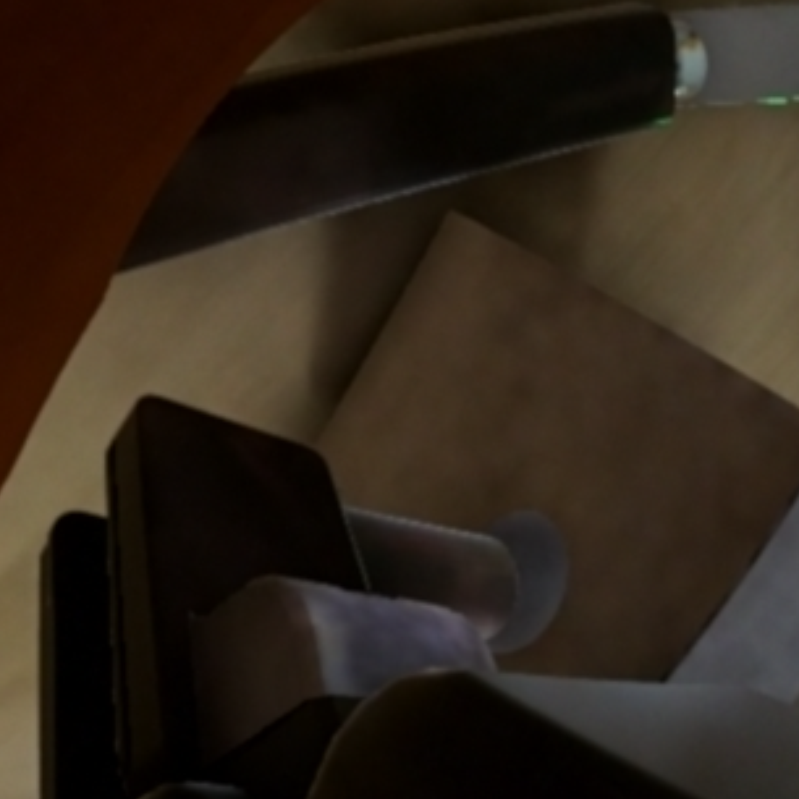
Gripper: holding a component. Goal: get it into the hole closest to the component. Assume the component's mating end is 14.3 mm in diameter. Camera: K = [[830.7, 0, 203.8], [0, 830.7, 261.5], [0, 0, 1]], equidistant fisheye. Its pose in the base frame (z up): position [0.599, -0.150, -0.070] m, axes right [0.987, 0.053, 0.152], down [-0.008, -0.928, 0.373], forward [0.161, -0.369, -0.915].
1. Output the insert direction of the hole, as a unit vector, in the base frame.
[0.90, -0.43, 0.00]
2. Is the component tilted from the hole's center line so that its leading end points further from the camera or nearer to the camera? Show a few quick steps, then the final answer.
Leading end at (478, 589)
10 mm back along its center line: (425, 583)
If it were straight, that would be at (422, 575)
The difference has a component of 5.2 px nearer to the camera
At about 5.1 px/mm, that's 5.2 / 5.1 = 1.0 mm
Its back end leans asin(1.0 / 10) = 6° that way, so its leading end points further from the camera
Answer: Further
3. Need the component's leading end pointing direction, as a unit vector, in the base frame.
[0.90, -0.41, -0.13]
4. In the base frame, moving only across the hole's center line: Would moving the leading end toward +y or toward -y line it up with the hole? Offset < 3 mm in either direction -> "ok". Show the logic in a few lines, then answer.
Move toward the bottom of the picture ≈ -2.2 mm, along [-0.36, -0.76, 0.54]
Move further from the camera ≈ 1.0 mm, along [-0.23, -0.48, -0.84]
y: -2.2 × -0.76 + 1.0 × -0.48 = 1.2 mm
Answer: ok
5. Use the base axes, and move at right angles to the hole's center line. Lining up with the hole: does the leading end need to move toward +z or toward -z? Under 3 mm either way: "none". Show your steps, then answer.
Move toward the bottom of the picture ≈ -2.2 mm, along [-0.36, -0.76, 0.54]
Move further from the camera ≈ 1.0 mm, along [-0.23, -0.48, -0.84]
z: -2.2 × 0.54 + 1.0 × -0.84 = -2.0 mm
Answer: none
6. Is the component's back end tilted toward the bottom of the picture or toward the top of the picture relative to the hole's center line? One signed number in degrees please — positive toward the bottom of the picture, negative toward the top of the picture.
5
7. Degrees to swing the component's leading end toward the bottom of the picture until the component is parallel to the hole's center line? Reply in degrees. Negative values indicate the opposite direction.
5
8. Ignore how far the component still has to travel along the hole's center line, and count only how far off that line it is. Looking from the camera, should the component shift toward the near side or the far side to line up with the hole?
Far side
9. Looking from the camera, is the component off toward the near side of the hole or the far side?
Near side
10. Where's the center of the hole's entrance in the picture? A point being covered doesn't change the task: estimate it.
(510, 581)
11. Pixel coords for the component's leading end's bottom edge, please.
(465, 641)
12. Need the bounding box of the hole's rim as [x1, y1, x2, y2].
[459, 510, 567, 652]
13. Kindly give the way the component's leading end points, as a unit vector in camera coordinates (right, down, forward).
[0.85, 0.33, 0.42]
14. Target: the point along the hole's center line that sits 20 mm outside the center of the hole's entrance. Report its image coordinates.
(400, 550)
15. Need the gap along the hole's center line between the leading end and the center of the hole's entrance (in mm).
6.3 mm
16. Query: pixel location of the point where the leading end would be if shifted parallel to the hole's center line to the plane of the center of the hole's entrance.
(510, 597)
